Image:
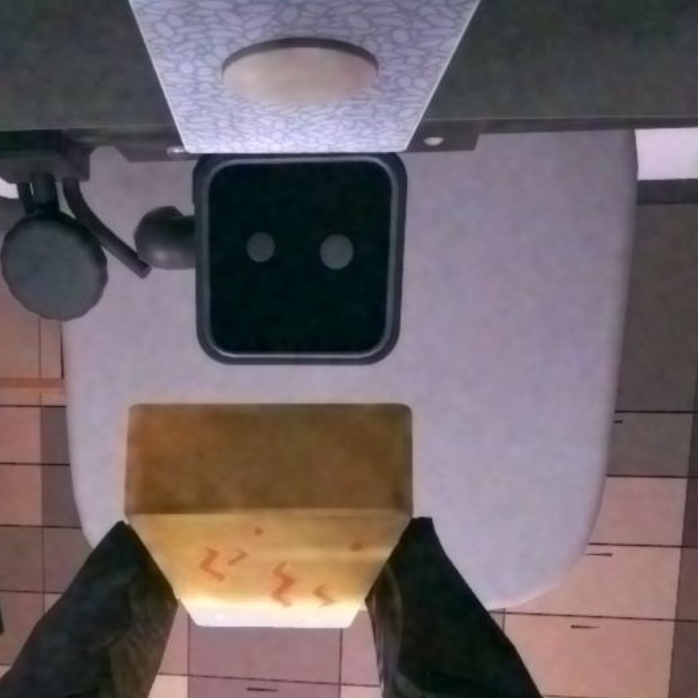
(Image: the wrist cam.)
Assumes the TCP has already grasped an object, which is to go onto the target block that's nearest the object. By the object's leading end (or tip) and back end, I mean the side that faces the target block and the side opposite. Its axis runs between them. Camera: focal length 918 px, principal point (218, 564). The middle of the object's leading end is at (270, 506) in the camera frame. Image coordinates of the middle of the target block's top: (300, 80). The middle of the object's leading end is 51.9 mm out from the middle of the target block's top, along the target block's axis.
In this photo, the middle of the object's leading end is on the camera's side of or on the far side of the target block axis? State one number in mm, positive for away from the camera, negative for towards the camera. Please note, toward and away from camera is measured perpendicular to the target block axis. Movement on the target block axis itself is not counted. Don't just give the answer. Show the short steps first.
Leading end at (270, 506), target block at (300, 80)
Gap along the axis ≈ 51.9 mm
Pushed straight on, it lands at (280, 69)
Its miss has a component of 10.5 px towards the camera
Scale that way ≈ 3.14 px/mm
Offset = 10.5 / 3.14 = 3.3 mm
Final answer: -3.3
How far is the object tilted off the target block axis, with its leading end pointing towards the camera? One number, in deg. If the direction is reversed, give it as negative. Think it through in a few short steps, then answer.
If it were straight, the object would be seen about 95° from end-on
It's seen about 75° from end-on
Its back end leans 95 - 75 = 20° towards the camera, so its leading end points away from the camera
Final answer: -20
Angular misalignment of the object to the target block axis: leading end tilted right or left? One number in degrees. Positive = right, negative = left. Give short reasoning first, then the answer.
Leading end at (270, 506)
10 mm back along its center line: (269, 584)
If it were straight, that would be at (269, 584)
The difference has a component of 0.9 px right
At about 7.9 px/mm, that's 0.9 / 7.9 = 0.1 mm
Its back end leans asin(0.1 / 10) = 1° that way, so its leading end points left
Final answer: -1
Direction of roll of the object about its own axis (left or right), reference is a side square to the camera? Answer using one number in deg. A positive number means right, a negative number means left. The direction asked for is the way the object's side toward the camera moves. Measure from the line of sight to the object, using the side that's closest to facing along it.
-1
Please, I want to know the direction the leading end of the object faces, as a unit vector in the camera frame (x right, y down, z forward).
[0.02, -0.98, 0.19]
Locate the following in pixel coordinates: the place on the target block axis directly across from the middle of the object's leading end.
(289, 504)
